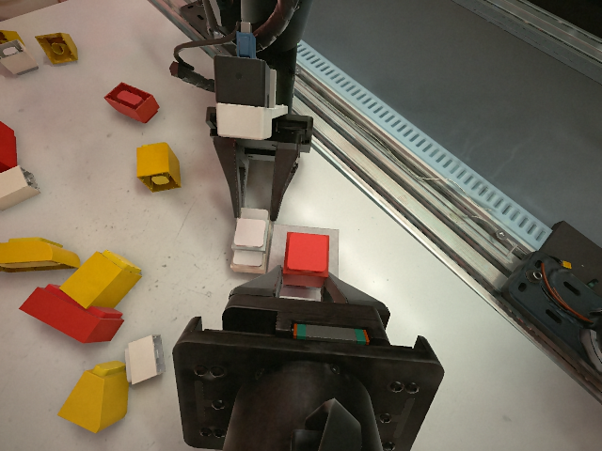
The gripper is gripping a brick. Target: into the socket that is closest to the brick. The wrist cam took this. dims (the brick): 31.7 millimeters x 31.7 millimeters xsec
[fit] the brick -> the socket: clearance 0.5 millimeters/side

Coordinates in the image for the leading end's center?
(303, 267)

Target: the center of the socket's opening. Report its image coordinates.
(305, 268)

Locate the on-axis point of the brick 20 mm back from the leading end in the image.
(305, 260)

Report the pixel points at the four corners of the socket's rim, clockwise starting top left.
(289, 250), (323, 253), (322, 288), (285, 285)

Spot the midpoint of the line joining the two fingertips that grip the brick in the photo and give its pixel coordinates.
(303, 274)

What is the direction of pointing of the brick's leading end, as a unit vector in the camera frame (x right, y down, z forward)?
[-0.06, 0.42, 0.91]

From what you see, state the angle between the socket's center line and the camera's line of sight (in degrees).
13°

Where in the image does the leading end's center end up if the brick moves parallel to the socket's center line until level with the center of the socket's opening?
(302, 270)

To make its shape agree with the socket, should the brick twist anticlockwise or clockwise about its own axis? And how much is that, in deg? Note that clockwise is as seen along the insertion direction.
0°

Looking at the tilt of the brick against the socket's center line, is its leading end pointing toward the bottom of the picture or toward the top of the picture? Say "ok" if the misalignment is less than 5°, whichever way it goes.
ok

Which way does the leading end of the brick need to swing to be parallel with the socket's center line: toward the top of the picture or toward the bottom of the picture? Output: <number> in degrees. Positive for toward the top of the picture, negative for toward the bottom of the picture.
2

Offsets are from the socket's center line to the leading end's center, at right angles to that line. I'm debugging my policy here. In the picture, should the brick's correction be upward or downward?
Upward

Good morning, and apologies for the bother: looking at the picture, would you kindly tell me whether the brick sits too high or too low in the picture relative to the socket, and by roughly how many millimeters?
Too low, by 1.9 mm
